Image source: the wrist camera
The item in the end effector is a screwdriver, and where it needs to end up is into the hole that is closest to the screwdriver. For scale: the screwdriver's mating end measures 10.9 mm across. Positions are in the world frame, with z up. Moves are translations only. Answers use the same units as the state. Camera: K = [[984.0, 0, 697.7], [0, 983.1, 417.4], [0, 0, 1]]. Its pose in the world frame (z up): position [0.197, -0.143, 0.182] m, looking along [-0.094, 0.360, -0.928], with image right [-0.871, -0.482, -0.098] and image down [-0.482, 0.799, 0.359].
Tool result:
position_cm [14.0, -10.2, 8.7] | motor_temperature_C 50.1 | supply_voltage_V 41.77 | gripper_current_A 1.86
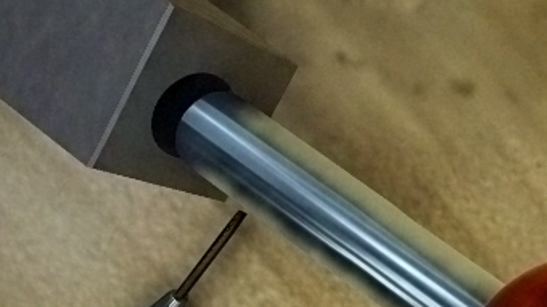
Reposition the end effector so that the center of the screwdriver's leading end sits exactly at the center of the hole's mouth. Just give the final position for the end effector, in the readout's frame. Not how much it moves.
[14.2, -10.3, 8.8]
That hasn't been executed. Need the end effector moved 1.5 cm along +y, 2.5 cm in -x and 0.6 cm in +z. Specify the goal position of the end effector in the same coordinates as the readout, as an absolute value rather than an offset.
[11.5, -8.7, 9.3]
